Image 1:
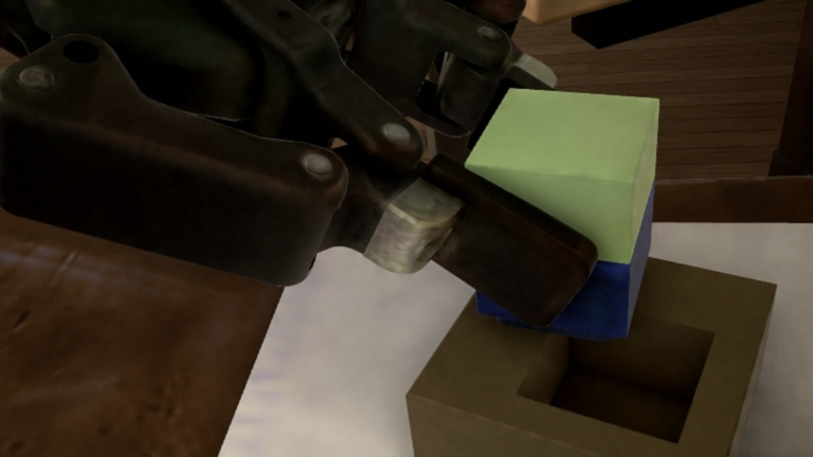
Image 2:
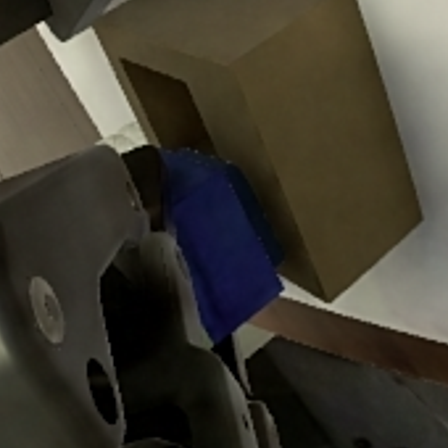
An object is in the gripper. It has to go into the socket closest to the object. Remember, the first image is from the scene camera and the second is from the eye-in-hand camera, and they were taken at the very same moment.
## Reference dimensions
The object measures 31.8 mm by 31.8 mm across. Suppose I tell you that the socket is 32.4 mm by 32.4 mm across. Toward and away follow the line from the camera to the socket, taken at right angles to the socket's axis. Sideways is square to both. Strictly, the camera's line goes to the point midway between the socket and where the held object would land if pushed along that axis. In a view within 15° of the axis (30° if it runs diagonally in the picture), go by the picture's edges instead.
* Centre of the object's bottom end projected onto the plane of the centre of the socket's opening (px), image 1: [566, 300]
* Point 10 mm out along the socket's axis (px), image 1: [619, 327]
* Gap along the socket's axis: 1.4 mm
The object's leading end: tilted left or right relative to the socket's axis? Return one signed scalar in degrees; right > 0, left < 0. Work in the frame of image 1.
+1
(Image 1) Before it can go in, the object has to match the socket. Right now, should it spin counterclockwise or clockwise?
clockwise
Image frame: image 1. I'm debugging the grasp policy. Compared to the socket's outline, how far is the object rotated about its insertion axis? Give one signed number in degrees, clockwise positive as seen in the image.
-7°
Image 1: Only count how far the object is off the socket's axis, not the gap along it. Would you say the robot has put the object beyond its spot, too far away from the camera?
Yes
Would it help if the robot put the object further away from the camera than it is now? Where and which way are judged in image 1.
No
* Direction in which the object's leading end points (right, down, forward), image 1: [0.11, 0.81, 0.58]
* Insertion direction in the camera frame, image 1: [0.10, 0.80, 0.59]
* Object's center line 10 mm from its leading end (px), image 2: [197, 229]
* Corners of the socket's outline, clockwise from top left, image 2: [117, 56], [185, 81], [240, 203], [169, 163]
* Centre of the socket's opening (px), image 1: [617, 363]
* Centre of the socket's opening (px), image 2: [176, 127]
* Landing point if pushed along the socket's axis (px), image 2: [238, 199]
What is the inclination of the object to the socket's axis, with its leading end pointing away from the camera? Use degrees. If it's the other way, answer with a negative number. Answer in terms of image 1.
0
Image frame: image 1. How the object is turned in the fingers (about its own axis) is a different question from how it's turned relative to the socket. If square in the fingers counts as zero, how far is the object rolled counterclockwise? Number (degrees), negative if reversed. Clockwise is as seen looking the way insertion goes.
+6
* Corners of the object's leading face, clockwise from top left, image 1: [524, 252], [636, 268], [615, 345], [493, 324]
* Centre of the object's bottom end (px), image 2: [233, 203]
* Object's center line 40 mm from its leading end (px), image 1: [565, 142]
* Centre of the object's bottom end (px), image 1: [566, 295]
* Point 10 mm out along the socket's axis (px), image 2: [141, 151]
